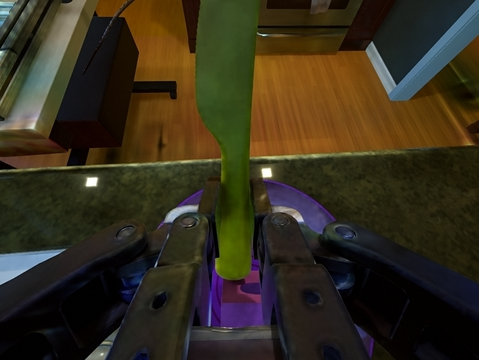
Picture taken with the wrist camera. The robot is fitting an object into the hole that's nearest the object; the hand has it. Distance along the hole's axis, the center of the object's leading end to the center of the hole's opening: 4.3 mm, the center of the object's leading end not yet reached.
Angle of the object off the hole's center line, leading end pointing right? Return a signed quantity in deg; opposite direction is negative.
-1
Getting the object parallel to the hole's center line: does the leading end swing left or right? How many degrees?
1° right
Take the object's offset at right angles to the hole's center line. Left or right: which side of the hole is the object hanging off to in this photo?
left
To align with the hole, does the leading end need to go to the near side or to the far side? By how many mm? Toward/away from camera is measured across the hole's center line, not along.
2.4 mm to the near side
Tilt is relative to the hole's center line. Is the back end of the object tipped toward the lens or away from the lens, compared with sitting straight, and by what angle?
Toward the lens, 20°
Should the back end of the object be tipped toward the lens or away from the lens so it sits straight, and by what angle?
Away from the lens, 20°
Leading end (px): (233,278)
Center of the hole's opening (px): (259,288)
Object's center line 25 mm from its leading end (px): (233,251)
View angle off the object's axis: 35°
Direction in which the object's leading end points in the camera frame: [-0.03, 0.88, 0.48]
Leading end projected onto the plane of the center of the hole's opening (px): (233,284)
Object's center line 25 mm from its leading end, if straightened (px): (234,242)
